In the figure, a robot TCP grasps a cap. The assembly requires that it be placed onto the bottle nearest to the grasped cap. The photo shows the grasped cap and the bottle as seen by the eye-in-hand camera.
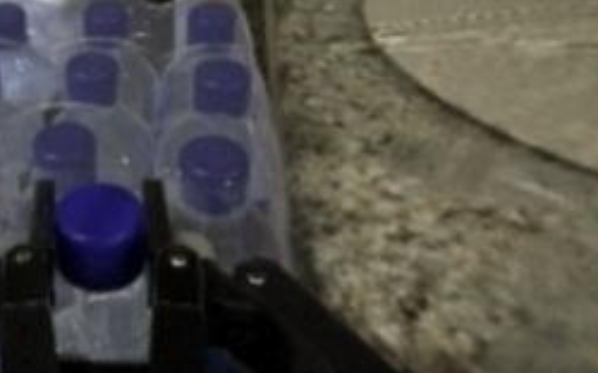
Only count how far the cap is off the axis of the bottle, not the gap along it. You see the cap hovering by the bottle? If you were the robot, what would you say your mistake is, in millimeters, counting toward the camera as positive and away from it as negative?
-1.9 mm

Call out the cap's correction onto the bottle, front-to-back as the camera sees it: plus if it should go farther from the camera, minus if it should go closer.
-1.9 mm

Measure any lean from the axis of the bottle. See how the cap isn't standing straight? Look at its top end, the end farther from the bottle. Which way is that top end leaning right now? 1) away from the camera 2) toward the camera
1

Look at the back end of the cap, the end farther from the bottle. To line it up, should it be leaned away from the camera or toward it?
Toward it

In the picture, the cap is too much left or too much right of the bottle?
Too much left

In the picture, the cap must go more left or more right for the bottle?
More right

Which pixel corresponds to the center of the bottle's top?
(110, 279)

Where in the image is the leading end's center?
(100, 257)

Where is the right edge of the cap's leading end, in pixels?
(146, 256)

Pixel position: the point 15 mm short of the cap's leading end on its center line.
(98, 221)

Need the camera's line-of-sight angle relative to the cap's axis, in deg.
46°

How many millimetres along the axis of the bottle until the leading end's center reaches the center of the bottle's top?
8.1 mm

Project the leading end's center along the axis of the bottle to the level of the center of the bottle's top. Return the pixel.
(102, 275)

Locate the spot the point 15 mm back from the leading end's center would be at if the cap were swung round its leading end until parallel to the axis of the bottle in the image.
(98, 223)
